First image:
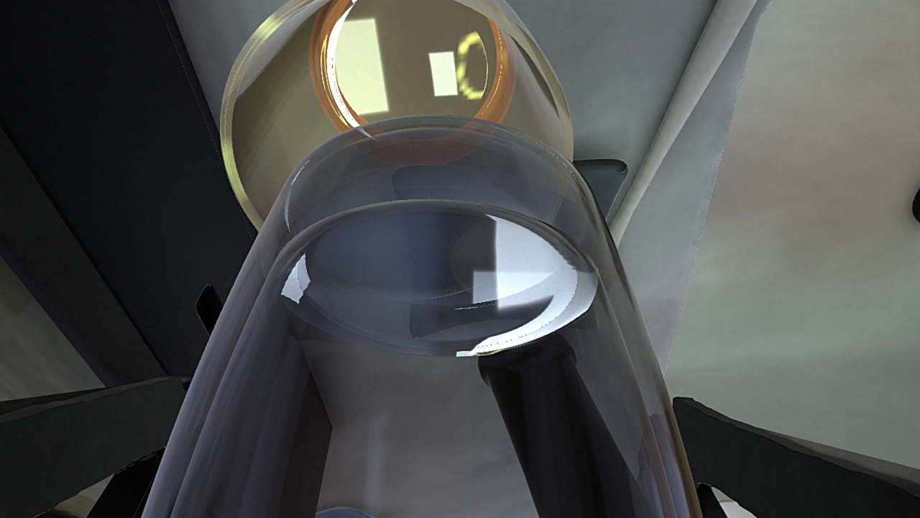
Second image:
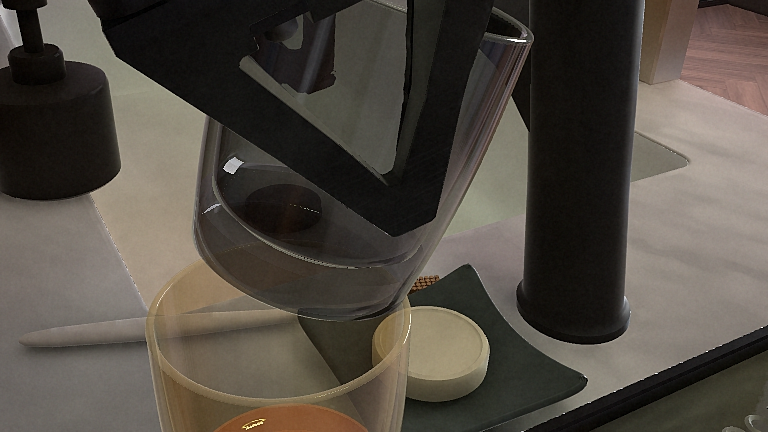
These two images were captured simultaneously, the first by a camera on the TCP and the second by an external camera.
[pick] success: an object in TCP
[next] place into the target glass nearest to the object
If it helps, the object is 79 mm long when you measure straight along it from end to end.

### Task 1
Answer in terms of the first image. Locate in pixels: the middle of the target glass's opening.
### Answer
(400, 172)
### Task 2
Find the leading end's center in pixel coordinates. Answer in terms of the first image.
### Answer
(440, 234)
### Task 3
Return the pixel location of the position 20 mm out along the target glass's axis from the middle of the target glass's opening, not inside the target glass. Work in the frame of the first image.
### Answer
(393, 225)
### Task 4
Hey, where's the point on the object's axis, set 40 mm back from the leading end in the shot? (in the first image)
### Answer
(433, 437)
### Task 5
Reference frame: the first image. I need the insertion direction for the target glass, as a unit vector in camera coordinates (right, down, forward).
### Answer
[-0.03, -0.60, 0.80]
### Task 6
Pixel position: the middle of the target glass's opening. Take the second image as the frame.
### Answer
(280, 309)
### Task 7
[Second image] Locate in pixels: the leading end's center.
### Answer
(301, 257)
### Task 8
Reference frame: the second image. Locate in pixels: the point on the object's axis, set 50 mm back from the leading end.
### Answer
(358, 92)
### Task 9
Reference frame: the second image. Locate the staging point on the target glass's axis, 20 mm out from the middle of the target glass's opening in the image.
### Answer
(278, 247)
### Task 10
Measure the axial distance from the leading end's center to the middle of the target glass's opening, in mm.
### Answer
10 mm
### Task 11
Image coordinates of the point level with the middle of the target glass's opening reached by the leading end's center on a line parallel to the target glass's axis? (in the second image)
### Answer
(301, 285)
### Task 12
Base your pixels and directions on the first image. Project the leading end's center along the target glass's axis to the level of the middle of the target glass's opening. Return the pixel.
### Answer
(440, 209)
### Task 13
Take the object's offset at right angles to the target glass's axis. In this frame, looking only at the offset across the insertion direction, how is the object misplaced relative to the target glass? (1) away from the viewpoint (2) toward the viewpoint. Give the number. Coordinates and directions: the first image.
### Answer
1
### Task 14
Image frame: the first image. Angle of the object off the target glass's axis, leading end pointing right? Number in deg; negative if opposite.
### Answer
0
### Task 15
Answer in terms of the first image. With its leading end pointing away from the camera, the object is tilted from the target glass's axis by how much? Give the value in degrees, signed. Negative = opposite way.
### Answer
-18
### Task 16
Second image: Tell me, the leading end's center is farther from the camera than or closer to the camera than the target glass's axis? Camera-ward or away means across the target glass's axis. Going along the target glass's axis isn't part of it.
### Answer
farther
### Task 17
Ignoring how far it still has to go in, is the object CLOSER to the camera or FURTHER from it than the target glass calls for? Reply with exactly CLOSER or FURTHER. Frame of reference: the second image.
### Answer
FURTHER
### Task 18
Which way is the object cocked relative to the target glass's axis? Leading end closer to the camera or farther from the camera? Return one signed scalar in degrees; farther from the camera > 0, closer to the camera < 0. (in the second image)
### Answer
-4
